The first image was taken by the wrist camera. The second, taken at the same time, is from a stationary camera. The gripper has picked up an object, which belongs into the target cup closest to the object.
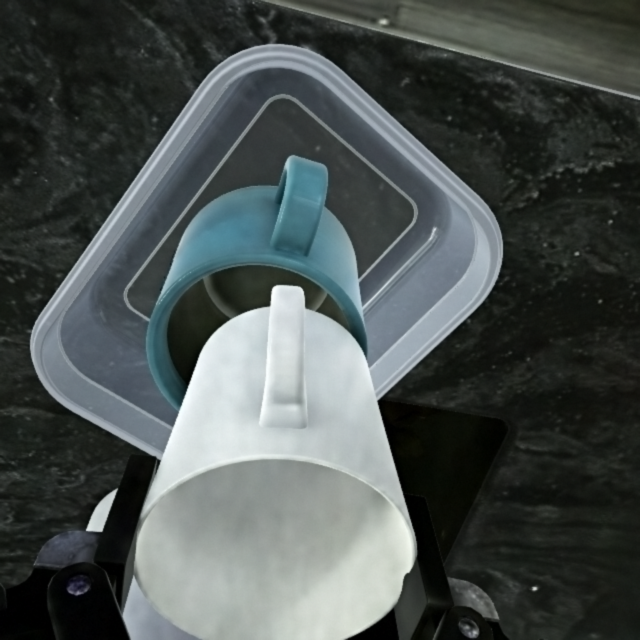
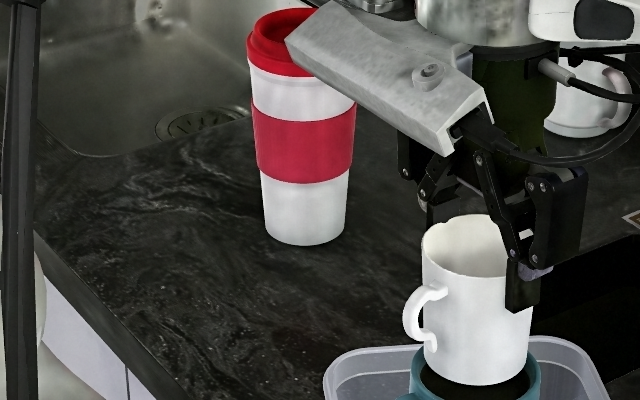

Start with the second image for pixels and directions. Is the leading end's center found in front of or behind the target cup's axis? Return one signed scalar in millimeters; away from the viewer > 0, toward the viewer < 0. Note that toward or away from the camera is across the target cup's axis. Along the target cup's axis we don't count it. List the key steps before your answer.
The second image: leading end at [474, 354], target cup at [475, 368]
The first image: leading end at [282, 382], target cup at [257, 356]
Let g be the gap along the axis, d the offset away from the second image's camera, and s the offset to the right in the second image
s ≈ -1.1 mm
In the second image it looks 9.3 mm out along the axis: 0.8 g + 0.6 d = 9.3
In the first image it looks 10.4 mm across the axis (right is positive): 0.69 d - 0.72 s = 10.4
Solving: g = 1.2 mm, d = 13.9 mm
Answer: +13.9
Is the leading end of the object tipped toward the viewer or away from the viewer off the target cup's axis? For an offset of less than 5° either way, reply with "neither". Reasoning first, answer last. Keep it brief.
If it were straight, the object would be seen about 54° from end-on
It's seen about 53° from end-on
Its rear end leans 54 - 53 = 1° toward the viewer, so its leading end points away from the viewer
Answer: neither
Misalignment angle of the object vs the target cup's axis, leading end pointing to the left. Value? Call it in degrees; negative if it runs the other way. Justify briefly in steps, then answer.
Leading end at [474, 354]
50 mm back along its center line: [478, 289]
If it were straight, that would be at [479, 289]
The difference has a component of 0.7 px to the left
At about 1.63 px/mm, that's 0.7 / 1.63 = 0.4 mm
Its rear end leans asin(0.4 / 50) = 0° that way
Answer: 0
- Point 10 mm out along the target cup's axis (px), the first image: [256, 372]
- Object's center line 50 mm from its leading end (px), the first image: [279, 475]
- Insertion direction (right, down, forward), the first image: [-0.03, -0.48, 0.88]
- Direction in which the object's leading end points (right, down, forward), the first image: [-0.03, -0.47, 0.88]
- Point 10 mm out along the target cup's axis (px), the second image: [476, 356]
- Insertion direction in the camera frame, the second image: [0.00, 0.86, 0.51]
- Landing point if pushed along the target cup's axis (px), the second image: [474, 355]
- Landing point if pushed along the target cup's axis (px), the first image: [282, 380]
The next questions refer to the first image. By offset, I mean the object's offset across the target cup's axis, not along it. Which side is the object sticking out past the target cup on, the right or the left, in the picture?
right
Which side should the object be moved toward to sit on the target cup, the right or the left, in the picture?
left
